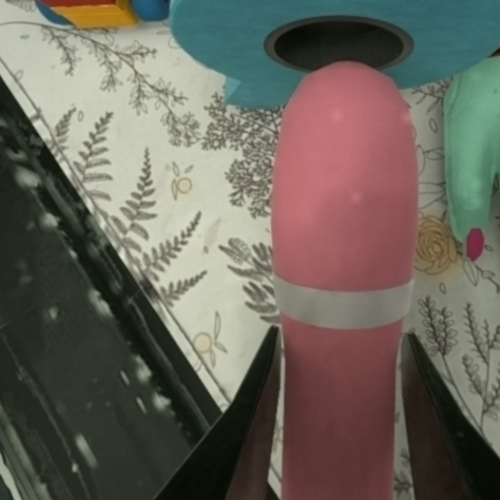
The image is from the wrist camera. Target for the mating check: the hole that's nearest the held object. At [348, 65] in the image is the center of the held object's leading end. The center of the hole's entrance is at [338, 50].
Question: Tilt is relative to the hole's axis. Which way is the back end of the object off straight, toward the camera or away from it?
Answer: Away from the camera, by 7°.
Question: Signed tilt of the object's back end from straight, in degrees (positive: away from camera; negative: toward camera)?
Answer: +7°
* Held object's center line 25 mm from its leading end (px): [346, 139]
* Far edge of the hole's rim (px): [339, 72]
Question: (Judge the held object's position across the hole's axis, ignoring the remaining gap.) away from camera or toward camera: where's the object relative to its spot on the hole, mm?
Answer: away from camera, 7 mm
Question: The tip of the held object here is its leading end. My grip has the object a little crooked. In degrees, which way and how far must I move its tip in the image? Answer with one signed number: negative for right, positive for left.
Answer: 2°
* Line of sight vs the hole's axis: 67°
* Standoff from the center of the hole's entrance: 3 mm
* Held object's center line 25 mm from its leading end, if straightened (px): [348, 138]
